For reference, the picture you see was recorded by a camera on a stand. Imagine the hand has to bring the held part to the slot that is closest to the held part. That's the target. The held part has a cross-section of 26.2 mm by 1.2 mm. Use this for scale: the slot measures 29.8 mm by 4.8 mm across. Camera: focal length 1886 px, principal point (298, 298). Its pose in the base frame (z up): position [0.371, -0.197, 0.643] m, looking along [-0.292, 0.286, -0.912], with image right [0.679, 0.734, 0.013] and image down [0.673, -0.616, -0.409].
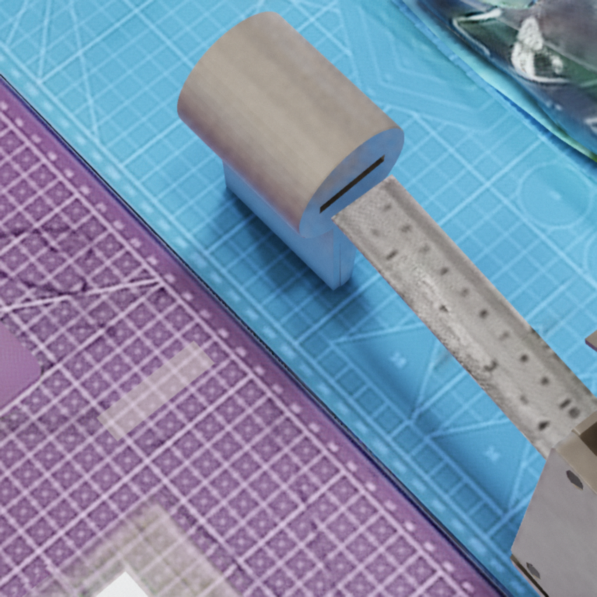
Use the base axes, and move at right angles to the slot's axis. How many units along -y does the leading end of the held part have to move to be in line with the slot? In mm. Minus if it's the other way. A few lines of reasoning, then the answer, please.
Move down in the image ≈ -0.9 mm, along [0.00, -0.93, -0.36]
Move farther from the camera ≈ 0.4 mm, along [0.00, 0.36, -0.93]
y: -0.9 × -0.93 + 0.4 × 0.36 = 1.0 mm
Answer: -1.0

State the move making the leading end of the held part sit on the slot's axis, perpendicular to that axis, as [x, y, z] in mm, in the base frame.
[0.0, 1.0, -0.1]

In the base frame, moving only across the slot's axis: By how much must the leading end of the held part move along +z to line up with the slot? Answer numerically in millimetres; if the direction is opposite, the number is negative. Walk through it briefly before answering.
Move down in the image ≈ -0.9 mm, along [0.00, -0.93, -0.36]
Move farther from the camera ≈ 0.4 mm, along [0.00, 0.36, -0.93]
z: -0.9 × -0.36 + 0.4 × -0.93 = 0.0 mm
Answer: 0.0

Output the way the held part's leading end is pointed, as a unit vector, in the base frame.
[-1.00, 0.07, 0.00]

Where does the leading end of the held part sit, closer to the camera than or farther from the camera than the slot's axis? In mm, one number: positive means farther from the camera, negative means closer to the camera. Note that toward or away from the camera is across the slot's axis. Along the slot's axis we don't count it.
-0.4

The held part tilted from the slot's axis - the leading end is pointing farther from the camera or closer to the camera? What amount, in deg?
2° farther

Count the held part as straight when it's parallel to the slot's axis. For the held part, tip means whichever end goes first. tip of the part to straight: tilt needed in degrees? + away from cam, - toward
-2°

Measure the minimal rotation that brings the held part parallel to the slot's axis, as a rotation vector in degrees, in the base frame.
[0, 0, 4]
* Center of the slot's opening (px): (352, 183)
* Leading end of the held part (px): (361, 196)
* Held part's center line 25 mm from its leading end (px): (409, 249)
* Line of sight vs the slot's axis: 72°
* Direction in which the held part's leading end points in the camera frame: [-0.62, -0.72, 0.31]
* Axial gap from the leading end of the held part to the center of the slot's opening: 5.6 mm
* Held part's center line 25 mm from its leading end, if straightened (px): (413, 246)
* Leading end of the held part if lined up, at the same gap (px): (363, 194)
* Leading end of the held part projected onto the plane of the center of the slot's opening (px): (350, 185)
